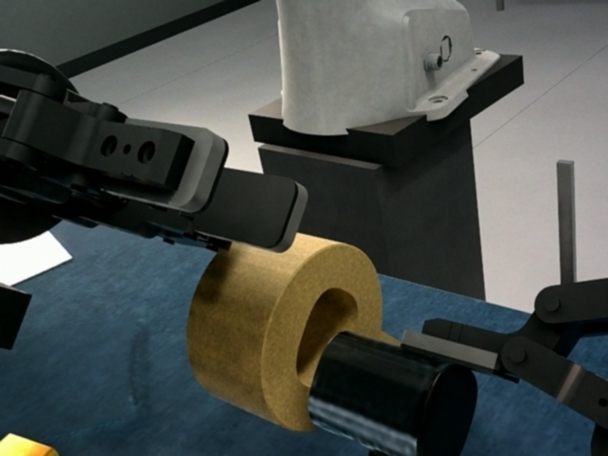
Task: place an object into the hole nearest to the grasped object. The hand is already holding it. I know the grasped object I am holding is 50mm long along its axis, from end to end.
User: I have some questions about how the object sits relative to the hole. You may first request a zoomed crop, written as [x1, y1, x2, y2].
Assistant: [210, 176, 490, 456]
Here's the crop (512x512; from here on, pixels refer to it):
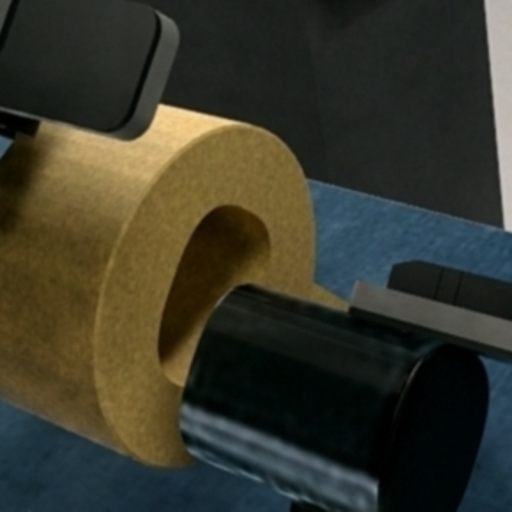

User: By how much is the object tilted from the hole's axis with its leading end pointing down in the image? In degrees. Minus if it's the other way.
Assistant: +1

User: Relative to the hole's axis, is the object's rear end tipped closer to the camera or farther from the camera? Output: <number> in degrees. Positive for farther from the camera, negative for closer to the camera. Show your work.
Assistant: Leading end at (239, 374)
30 mm back along its center line: (353, 415)
If it were straight, that would be at (361, 419)
The difference has a component of 7.7 px closer to the camera
At about 2.48 px/mm, that's 7.7 / 2.48 = 3.1 mm
Its rear end leans asin(3.1 / 30) = 6° that way, so its leading end points farther from the camera
Answer: -6

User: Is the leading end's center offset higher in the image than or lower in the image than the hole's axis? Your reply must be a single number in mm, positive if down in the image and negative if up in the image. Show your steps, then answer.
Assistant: Leading end at (239, 374), hole at (216, 297)
Gap along the axis ≈ 10.5 mm
Pushed straight in, it lands at (199, 359)
Its miss has a component of 64.1 px down in the image
Scale that way ≈ 4.75 px/mm
Offset = 64.1 / 4.75 = 13.5 mm
Answer: +13.5

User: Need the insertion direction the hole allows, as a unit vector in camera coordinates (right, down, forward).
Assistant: [-0.76, -0.17, 0.63]

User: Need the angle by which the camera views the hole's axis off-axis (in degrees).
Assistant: 55 deg

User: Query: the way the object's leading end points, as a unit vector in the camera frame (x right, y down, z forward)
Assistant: [-0.70, -0.12, 0.70]

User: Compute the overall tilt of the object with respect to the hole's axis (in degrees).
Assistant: 6 deg
